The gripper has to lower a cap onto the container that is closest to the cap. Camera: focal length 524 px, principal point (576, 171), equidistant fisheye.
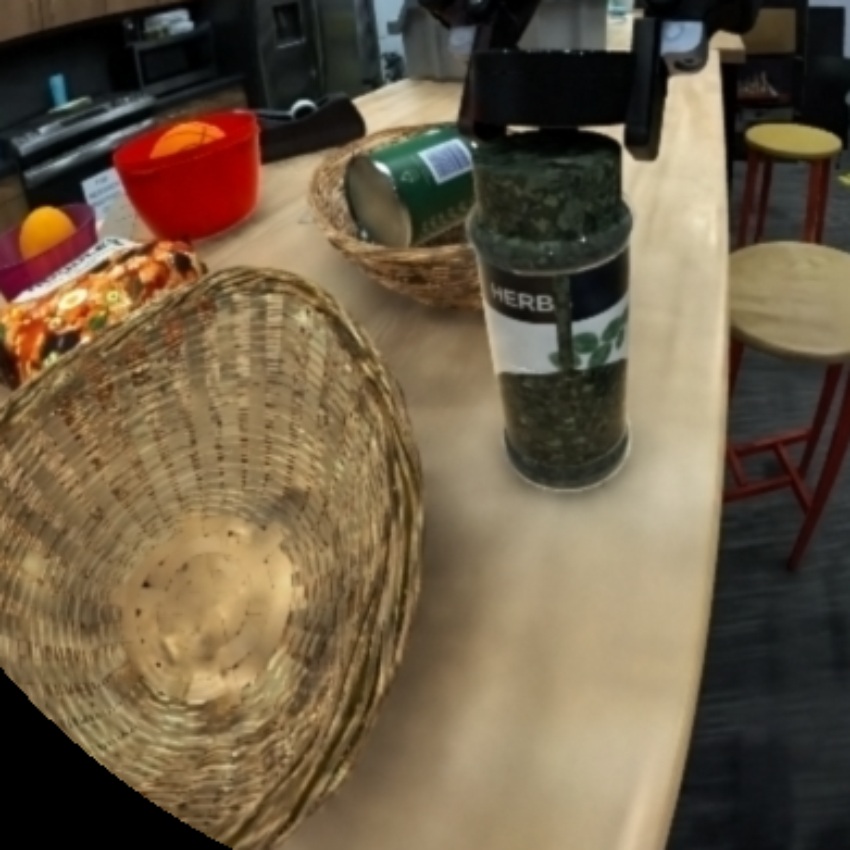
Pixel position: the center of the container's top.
(546, 149)
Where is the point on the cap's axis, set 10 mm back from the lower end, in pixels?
(556, 82)
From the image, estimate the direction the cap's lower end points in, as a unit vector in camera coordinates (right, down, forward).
[-0.01, 0.98, 0.22]
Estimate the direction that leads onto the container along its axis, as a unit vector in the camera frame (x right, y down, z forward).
[0.04, 0.93, 0.36]
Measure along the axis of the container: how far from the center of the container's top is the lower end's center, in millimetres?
5.4 mm
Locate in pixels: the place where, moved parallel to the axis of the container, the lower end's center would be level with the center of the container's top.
(556, 134)
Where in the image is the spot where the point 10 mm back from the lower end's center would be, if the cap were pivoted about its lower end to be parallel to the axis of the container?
(554, 83)
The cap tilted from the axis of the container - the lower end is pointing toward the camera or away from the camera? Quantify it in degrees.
8.1° toward
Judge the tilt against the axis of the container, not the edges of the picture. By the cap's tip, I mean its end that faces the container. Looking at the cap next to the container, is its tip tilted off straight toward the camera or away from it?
Its tip is tilted off toward the camera.
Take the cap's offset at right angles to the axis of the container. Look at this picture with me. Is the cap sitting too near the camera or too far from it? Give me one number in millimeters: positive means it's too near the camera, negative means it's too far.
-14.1 mm
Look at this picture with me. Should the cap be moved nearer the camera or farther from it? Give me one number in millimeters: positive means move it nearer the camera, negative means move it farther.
+14.1 mm
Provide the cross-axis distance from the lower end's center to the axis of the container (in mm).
14.5
